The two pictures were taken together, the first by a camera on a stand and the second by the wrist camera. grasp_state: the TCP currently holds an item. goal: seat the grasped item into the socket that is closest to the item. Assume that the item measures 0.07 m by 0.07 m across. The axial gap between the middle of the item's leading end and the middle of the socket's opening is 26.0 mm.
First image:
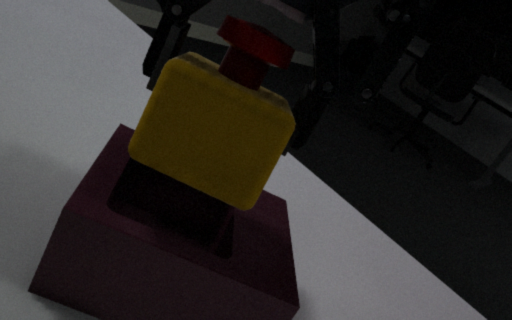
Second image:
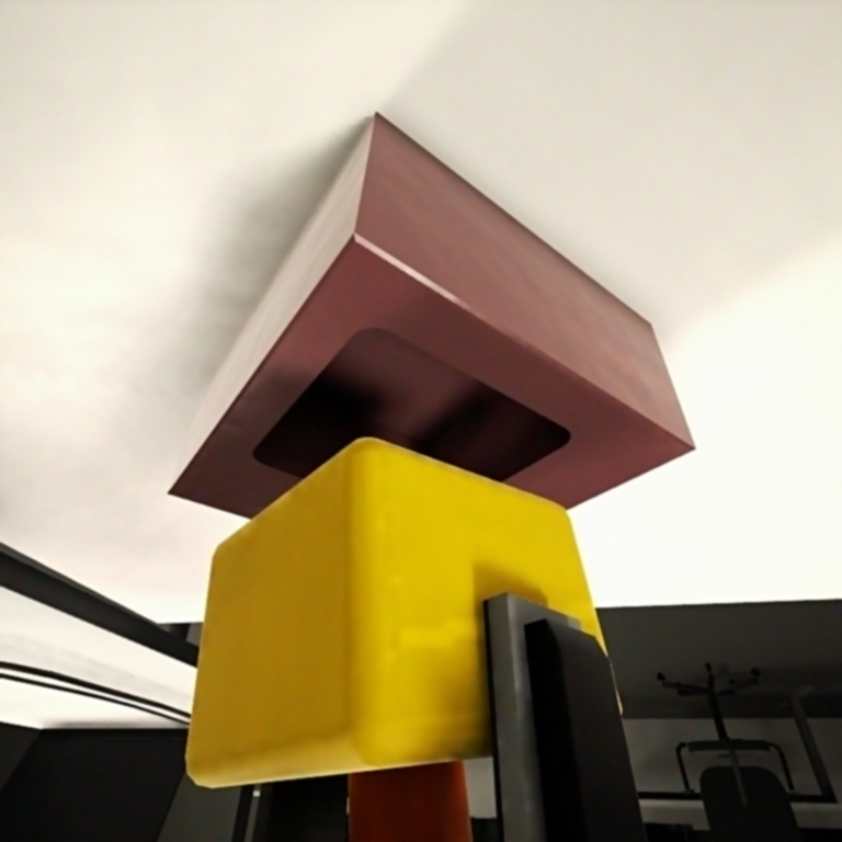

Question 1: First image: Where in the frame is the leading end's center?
[194, 168]
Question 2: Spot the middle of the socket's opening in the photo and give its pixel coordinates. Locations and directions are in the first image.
[178, 202]
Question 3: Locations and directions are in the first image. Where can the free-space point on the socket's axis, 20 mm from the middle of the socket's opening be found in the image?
[192, 174]
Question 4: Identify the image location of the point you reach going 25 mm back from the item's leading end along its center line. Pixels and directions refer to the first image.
[213, 129]
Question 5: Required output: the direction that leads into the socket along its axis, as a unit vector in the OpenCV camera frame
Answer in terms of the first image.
[-0.46, 0.81, 0.36]
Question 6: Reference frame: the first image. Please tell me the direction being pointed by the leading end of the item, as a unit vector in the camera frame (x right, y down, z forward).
[-0.45, 0.86, 0.23]
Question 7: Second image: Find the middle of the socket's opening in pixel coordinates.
[406, 447]
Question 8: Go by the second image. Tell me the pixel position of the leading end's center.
[390, 520]
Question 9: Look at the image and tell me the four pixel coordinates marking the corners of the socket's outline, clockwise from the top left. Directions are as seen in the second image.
[367, 318], [580, 436], [429, 524], [245, 458]
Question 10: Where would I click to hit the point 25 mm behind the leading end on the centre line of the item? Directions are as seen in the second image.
[396, 617]
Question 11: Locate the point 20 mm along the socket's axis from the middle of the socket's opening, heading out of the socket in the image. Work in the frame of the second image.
[403, 506]
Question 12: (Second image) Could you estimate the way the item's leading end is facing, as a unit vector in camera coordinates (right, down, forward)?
[-0.09, -0.83, 0.55]
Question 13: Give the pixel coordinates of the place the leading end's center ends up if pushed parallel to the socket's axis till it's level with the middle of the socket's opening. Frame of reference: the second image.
[395, 441]
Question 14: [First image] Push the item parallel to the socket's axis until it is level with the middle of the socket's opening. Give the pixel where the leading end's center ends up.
[175, 205]
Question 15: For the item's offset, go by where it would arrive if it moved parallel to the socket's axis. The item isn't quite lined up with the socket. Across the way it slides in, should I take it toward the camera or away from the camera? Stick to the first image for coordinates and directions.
away
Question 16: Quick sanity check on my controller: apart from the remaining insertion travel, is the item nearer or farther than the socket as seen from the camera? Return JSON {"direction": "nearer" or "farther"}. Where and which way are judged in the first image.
{"direction": "nearer"}
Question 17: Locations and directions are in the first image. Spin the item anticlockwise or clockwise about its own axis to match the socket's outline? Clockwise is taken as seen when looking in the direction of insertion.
Anticlockwise
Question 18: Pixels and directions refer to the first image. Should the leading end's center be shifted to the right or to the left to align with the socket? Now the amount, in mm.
0.5 mm right
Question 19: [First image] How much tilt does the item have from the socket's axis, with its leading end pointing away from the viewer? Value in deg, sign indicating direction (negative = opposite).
-8
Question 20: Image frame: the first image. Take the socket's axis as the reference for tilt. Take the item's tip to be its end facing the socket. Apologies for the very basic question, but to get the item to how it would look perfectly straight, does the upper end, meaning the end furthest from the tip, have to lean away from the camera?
No
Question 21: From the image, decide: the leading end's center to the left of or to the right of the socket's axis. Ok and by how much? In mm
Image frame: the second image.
3.2 mm left
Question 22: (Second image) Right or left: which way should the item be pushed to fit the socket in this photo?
It should be pushed to the right.
